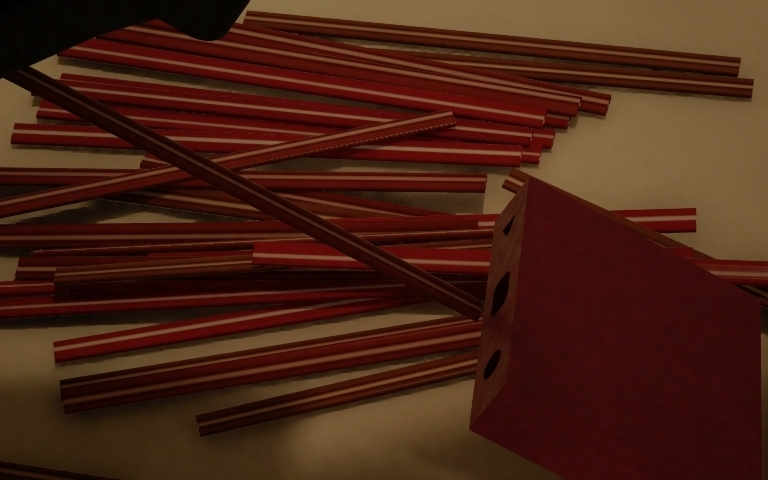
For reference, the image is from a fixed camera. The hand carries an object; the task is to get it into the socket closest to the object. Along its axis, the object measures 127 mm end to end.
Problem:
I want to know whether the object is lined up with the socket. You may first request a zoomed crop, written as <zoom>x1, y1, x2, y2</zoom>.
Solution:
<zoom>340, 210, 540, 410</zoom>
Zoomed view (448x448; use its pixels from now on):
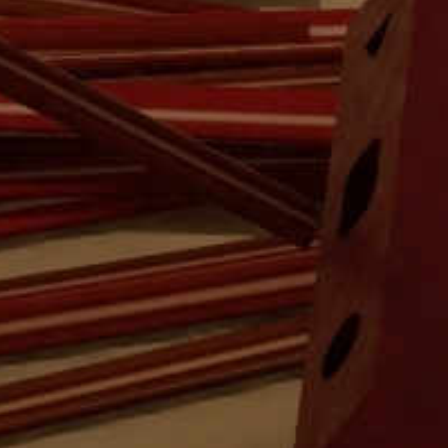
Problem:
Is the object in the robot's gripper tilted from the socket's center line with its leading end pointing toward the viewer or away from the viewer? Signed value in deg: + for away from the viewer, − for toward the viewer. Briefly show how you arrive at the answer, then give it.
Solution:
If it were straight, the object would be seen about 75° from end-on
It's seen about 74° from end-on
Its tail end leans 75 - 74 = 1° toward the viewer, so its leading end points away from the viewer
So: 1
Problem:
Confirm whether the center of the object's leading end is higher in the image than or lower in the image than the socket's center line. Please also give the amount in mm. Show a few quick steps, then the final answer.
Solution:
Leading end at [311, 227], socket at [359, 187]
Gap along the axis ≈ 1.9 mm
Pushed straight in, it lands at [330, 236]
Its miss has a component of 57.6 px toward the bottom of the picture
Scale that way ≈ 11.44 px/mm
Offset = 57.6 / 11.44 = 5.0 mm
So: 5.0 mm lower
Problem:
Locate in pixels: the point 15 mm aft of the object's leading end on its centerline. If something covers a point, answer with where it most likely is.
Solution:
[163, 150]
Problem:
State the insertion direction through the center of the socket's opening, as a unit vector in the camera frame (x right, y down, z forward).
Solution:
[0.86, 0.45, 0.22]
